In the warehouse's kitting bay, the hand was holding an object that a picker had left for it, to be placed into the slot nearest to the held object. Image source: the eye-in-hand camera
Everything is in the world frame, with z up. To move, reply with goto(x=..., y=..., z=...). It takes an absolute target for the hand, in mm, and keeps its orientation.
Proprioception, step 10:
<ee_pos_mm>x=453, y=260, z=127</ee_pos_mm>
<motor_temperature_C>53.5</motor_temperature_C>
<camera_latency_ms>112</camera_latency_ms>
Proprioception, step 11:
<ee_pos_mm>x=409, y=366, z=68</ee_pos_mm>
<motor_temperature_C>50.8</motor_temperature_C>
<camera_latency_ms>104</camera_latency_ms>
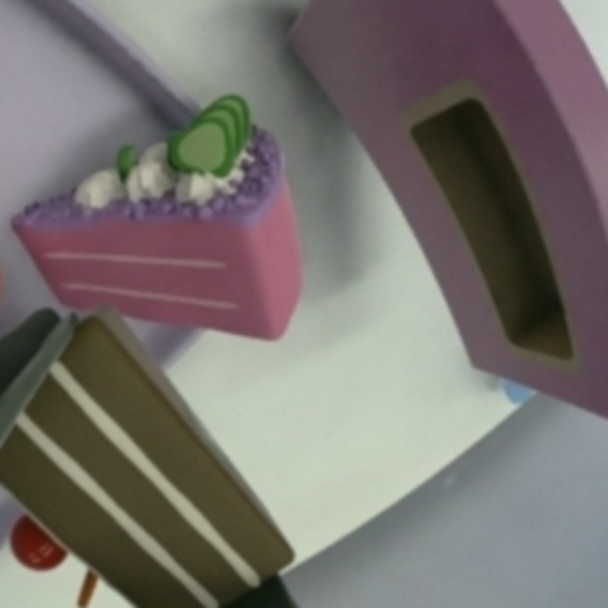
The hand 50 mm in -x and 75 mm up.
goto(x=359, y=366, z=143)

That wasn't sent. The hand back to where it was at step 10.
goto(x=453, y=260, z=127)
